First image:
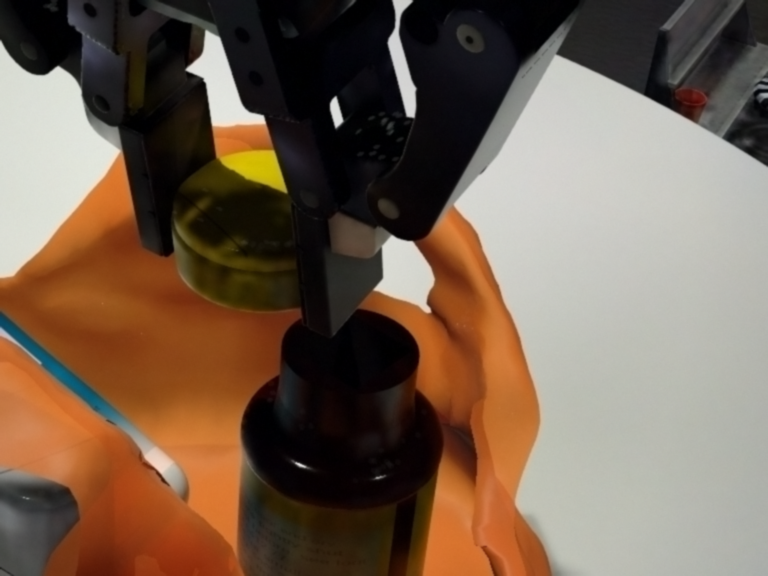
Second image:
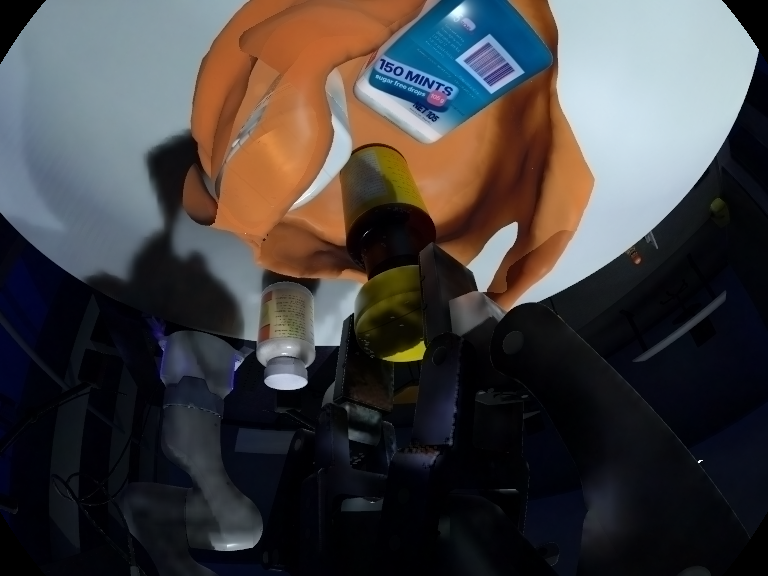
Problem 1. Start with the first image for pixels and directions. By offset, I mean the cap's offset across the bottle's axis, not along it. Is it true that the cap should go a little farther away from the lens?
Yes
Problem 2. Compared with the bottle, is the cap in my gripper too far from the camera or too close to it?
It's too close to the camera.
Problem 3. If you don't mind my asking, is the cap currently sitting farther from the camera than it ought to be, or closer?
closer
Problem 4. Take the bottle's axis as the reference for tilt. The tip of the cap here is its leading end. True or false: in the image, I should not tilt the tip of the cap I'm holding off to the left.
False
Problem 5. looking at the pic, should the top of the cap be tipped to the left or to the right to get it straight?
right
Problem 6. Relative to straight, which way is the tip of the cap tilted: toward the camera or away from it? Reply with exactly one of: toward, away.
away
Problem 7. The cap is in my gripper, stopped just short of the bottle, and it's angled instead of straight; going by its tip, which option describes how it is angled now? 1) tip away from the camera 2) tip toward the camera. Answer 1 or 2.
1
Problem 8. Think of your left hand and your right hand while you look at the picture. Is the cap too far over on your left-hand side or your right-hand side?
It's too far over on the left-hand side.
